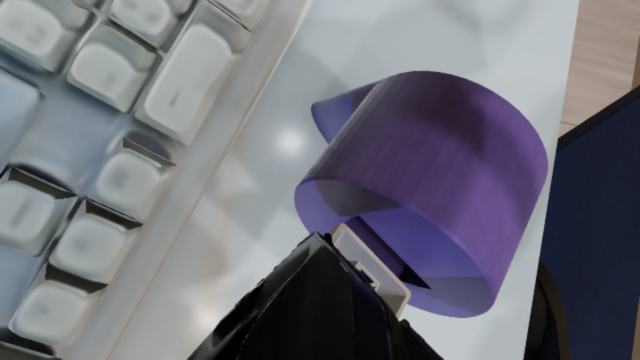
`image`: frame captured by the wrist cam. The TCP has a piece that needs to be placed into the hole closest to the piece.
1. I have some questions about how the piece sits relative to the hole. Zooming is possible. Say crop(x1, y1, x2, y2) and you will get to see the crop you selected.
crop(270, 130, 500, 360)
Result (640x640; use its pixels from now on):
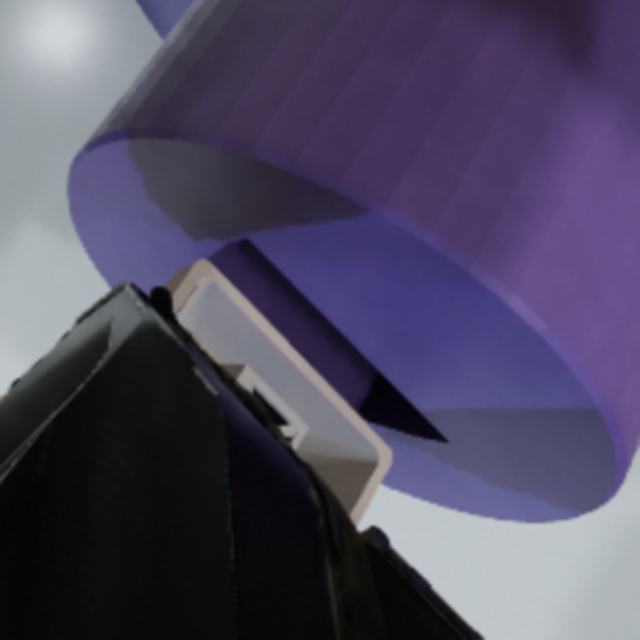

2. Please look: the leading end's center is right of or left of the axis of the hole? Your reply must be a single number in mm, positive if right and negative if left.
-2.4

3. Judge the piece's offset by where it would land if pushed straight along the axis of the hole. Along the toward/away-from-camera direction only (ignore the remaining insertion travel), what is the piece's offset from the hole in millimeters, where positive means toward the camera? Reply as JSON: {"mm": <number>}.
{"mm": -1.6}

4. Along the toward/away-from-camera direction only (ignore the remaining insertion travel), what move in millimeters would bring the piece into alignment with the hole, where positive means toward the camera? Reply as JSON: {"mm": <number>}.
{"mm": 1.6}

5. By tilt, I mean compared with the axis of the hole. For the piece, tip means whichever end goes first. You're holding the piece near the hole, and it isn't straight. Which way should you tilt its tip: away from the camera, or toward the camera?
toward

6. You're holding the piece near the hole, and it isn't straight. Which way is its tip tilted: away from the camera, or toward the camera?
away
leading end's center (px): (268, 358)
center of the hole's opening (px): (313, 344)
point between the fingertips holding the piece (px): (241, 436)
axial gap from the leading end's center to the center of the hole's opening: 2.4 mm
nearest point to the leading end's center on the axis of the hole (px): (298, 368)
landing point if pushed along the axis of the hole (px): (282, 334)
